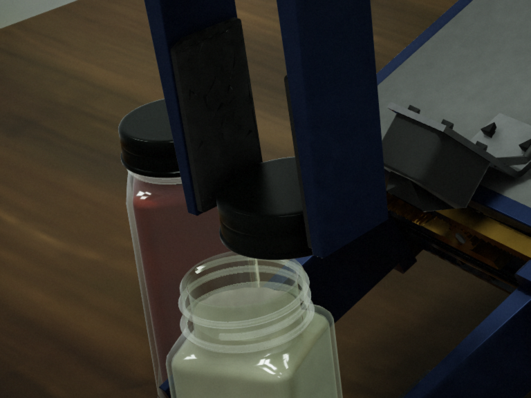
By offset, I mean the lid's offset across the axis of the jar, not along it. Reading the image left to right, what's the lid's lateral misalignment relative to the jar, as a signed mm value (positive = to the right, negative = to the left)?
+16.1 mm
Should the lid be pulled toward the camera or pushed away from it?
pulled
